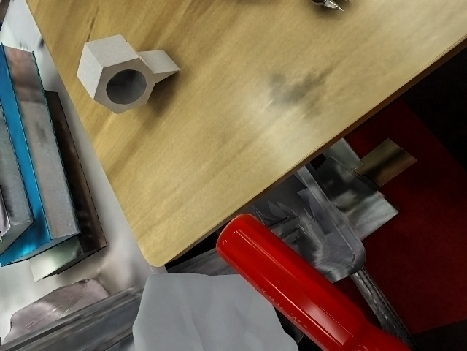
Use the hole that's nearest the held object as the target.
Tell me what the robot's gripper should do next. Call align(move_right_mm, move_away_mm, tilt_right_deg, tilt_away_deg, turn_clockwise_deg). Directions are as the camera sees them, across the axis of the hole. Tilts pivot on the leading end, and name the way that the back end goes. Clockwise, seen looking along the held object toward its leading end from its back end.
align(1.6, -0.9, -12, -3, 0)
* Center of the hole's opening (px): [127, 87]
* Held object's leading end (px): [226, 226]
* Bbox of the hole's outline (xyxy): [106, 69, 146, 104]
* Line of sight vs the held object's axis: 81 degrees
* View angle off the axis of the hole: 44 degrees
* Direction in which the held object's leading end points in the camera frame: [-0.75, -0.61, 0.25]
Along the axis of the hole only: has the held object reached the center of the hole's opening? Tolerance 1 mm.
No
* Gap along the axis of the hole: 124.5 mm
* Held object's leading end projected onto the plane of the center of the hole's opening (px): [126, 89]
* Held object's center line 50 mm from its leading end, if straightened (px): [284, 304]
